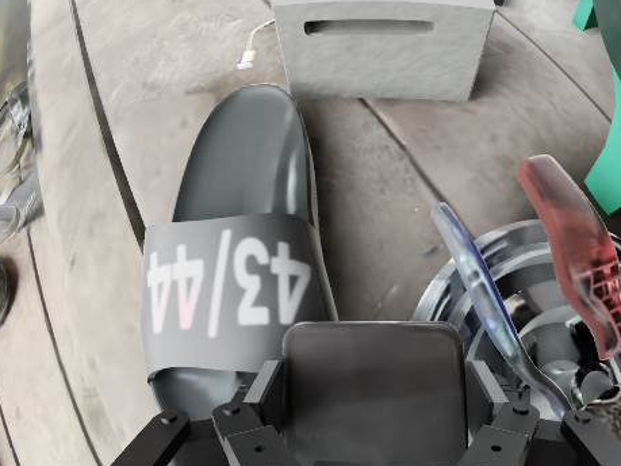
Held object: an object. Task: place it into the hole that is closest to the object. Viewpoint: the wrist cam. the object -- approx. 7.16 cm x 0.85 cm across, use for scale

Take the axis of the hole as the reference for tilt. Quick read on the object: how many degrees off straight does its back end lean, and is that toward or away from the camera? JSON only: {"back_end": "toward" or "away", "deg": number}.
{"back_end": "toward", "deg": 7.1}
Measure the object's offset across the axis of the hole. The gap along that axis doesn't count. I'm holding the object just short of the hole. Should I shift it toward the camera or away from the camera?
I should shift it toward the camera.
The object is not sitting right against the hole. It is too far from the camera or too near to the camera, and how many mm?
Too far from the camera, by 6.9 mm.
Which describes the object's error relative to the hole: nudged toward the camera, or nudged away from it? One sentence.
It's nudged away from the camera.
